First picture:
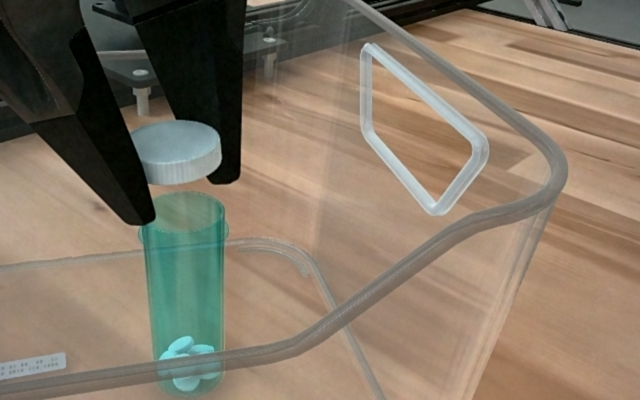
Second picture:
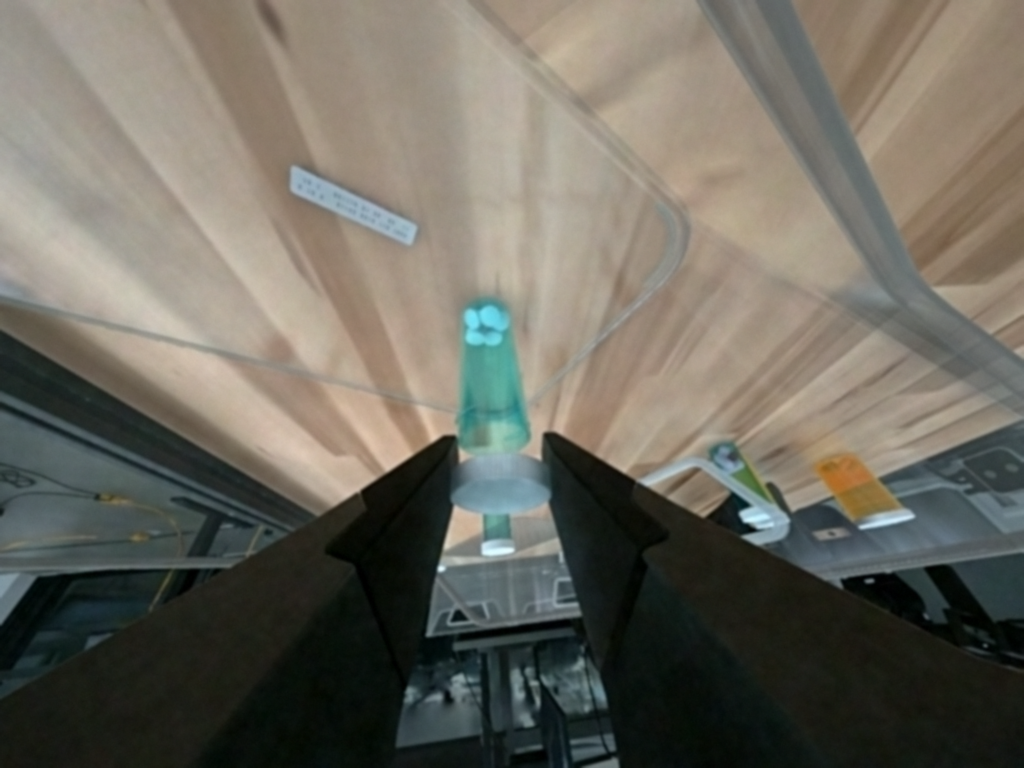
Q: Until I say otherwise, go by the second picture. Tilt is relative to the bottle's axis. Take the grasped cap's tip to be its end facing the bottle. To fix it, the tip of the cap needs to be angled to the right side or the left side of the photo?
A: It needs to be angled to the left side.
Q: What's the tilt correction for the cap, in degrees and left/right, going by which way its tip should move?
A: 3° left
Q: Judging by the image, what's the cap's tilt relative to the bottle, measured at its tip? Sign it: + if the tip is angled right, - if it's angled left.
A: 3°
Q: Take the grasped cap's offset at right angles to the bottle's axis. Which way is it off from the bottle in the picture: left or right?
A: Right
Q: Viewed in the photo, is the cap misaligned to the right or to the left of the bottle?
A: Right
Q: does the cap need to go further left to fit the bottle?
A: yes
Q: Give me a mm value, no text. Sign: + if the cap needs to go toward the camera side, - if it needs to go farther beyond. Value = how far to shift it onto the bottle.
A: -4.8
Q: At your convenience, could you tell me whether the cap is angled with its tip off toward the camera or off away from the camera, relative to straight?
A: Away
